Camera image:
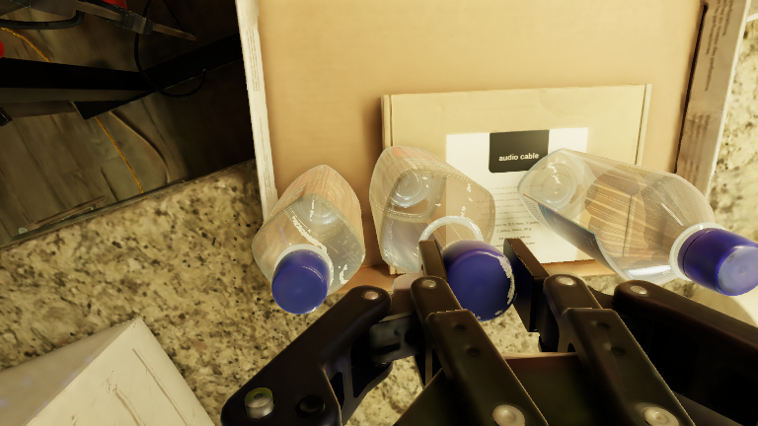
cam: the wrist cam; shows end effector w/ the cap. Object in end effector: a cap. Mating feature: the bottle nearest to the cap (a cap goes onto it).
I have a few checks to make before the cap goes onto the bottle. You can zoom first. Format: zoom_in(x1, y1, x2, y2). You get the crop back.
zoom_in(420, 190, 530, 300)
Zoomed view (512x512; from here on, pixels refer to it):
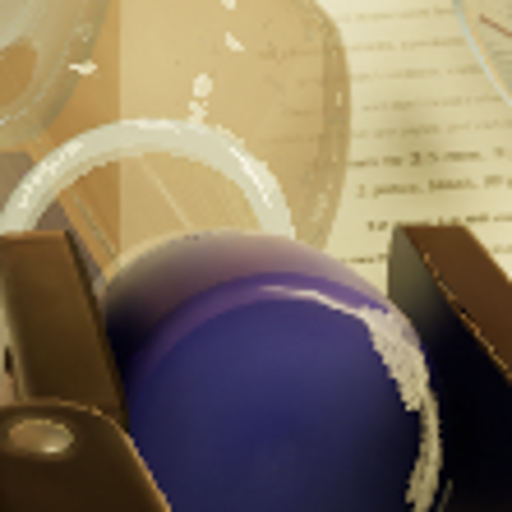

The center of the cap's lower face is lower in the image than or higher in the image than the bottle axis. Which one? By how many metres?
0.0002 m higher

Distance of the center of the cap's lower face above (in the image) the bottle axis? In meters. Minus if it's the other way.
0.0002

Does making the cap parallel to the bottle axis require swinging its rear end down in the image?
yes

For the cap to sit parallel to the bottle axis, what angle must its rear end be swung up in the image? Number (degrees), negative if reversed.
-11

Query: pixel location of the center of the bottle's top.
[189, 339]

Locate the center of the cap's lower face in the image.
[223, 386]

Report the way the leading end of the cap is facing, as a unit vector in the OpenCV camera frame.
[0.01, -0.09, 1.00]

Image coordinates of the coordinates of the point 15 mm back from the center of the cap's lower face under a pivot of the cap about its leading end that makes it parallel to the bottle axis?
[276, 463]

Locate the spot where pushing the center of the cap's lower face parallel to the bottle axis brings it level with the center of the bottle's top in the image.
[190, 338]
